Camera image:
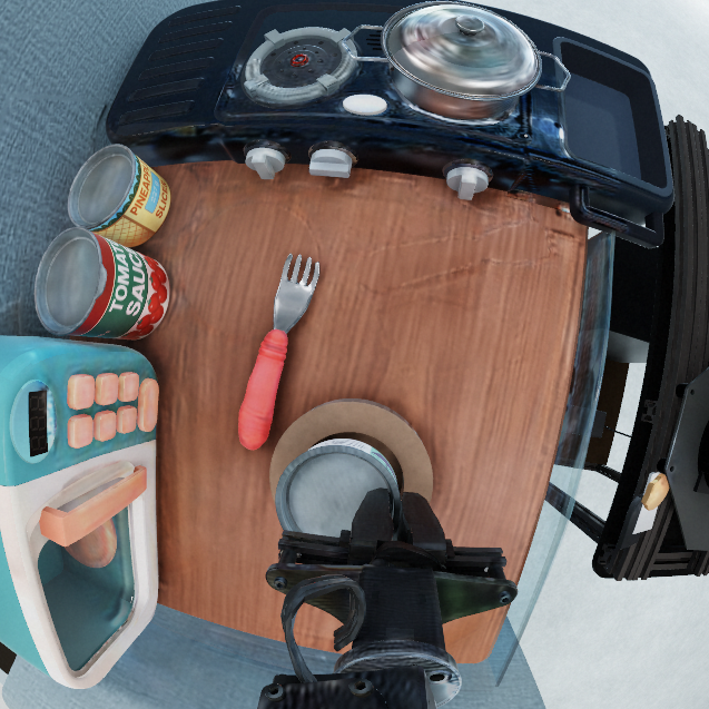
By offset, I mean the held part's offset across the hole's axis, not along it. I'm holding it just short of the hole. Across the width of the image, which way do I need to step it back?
To the right.
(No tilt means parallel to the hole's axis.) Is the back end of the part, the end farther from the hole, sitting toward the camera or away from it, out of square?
Toward the camera
